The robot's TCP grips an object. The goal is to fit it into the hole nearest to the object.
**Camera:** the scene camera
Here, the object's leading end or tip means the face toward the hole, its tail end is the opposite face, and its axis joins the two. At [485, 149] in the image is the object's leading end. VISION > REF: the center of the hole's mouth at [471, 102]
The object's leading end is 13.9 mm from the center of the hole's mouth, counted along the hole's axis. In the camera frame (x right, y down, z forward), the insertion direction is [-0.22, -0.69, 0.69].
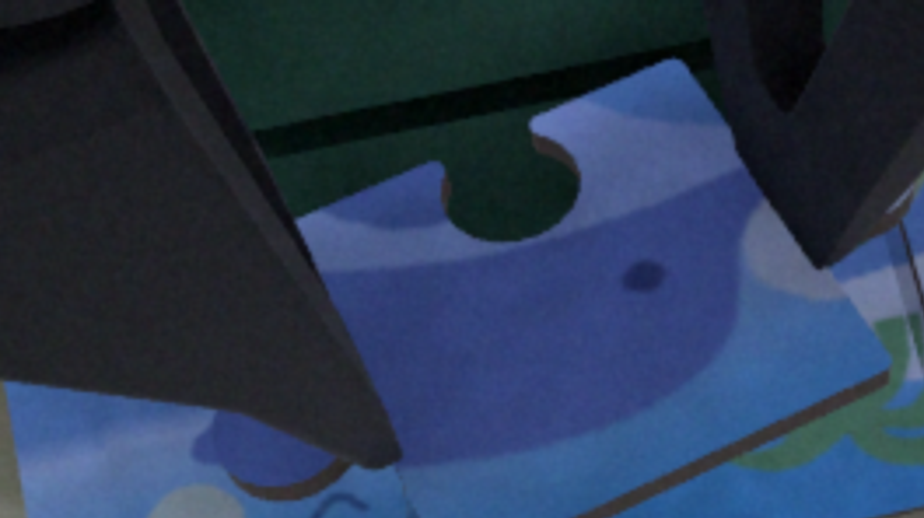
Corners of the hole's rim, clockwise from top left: [132, 155], [790, 21], [791, 52], [144, 184]
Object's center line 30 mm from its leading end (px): [627, 389]
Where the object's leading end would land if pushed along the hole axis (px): [464, 73]
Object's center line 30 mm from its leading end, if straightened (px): [541, 353]

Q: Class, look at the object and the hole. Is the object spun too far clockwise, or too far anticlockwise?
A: anticlockwise

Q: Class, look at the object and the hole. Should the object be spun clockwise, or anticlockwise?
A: clockwise

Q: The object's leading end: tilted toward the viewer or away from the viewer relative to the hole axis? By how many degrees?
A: Toward, 15 deg

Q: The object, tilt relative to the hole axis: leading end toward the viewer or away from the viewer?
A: Toward

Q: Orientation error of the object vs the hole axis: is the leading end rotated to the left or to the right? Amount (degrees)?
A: Left, 12 deg

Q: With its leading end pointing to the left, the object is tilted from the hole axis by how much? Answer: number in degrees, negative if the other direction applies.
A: 12

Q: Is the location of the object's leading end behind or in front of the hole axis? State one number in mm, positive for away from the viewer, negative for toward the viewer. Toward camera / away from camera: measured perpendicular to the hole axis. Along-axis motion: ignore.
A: -3.3

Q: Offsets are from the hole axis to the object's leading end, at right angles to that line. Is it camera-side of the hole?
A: Yes.
